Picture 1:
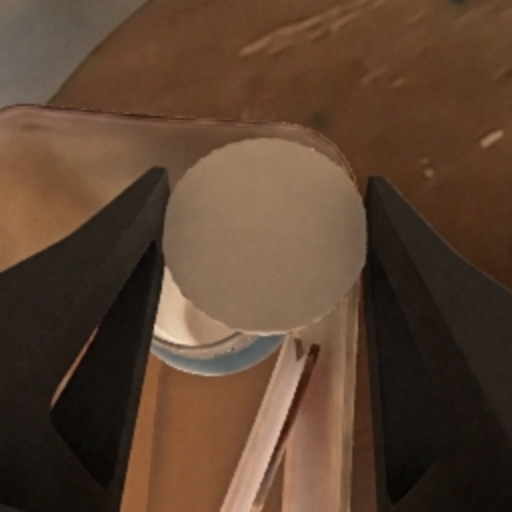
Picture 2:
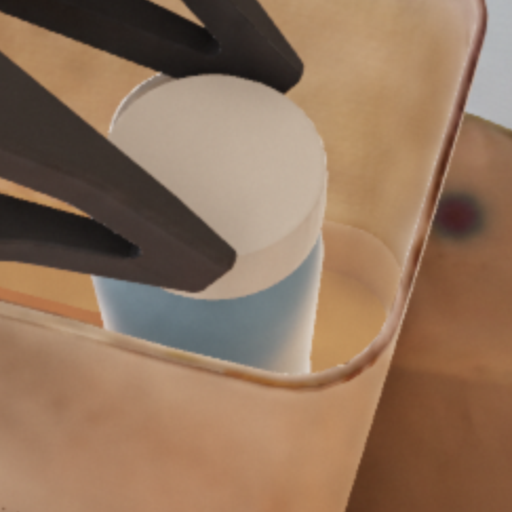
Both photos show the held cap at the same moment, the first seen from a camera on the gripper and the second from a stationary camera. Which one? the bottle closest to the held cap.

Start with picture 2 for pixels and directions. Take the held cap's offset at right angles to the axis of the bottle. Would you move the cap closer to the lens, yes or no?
No

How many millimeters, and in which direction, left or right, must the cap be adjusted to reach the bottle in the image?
2 mm, left

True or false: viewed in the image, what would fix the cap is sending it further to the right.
False

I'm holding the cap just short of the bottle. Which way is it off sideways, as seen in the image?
Right.
